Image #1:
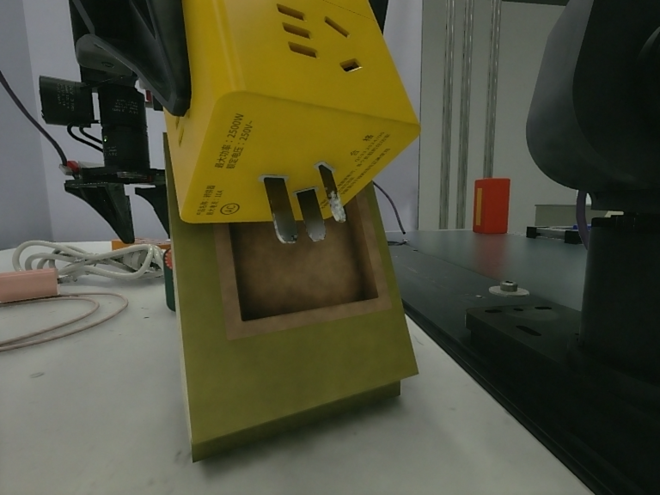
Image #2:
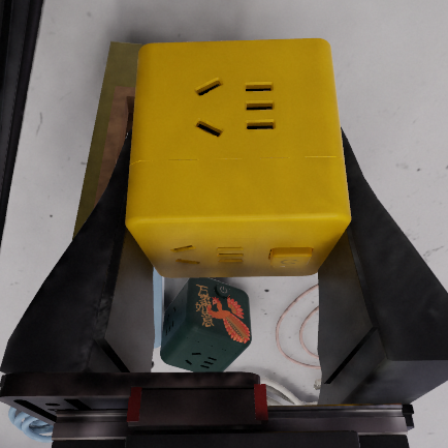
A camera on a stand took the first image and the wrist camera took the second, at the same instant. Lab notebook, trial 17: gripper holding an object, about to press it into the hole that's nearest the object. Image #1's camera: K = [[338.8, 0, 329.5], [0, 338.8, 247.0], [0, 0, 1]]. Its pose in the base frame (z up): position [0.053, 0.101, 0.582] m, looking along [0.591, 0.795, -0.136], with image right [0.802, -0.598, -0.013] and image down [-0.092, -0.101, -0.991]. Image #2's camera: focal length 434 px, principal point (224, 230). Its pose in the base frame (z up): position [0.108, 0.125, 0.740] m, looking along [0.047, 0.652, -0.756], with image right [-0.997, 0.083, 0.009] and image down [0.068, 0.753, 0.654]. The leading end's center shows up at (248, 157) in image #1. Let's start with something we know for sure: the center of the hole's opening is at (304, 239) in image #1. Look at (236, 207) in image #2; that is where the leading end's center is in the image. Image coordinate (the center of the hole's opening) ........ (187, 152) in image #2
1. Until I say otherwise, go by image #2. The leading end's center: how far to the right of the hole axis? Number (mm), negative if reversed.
24.0
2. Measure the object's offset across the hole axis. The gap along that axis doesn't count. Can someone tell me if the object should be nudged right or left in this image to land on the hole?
It should be nudged left.
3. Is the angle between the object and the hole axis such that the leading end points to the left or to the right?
right
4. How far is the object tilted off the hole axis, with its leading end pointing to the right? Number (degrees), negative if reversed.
7
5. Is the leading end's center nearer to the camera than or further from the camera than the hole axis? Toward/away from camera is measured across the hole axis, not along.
nearer
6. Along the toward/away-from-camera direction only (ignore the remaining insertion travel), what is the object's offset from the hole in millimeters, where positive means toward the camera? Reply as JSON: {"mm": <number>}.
{"mm": 31.6}
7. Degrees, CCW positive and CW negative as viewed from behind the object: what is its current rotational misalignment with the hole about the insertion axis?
2°
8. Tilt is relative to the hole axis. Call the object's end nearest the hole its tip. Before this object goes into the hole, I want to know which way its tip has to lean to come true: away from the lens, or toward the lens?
Toward the lens
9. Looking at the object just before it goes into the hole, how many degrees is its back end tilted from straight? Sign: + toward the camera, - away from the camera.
+6°
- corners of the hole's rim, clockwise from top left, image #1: (221, 175), (351, 177), (378, 297), (241, 321)
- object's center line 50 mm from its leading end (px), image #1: (300, 53)
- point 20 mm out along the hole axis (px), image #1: (321, 223)
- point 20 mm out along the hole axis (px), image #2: (188, 123)
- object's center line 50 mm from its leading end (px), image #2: (235, 140)
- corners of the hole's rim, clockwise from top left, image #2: (126, 96), (254, 106), (255, 215), (108, 206)
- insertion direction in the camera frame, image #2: [-0.09, 0.44, 0.89]
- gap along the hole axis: 10.9 mm
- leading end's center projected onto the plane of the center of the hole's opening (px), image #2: (233, 220)
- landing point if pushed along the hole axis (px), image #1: (243, 169)
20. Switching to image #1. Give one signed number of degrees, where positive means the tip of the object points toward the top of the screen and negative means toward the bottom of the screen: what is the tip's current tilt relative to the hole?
-7
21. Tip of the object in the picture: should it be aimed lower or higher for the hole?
higher
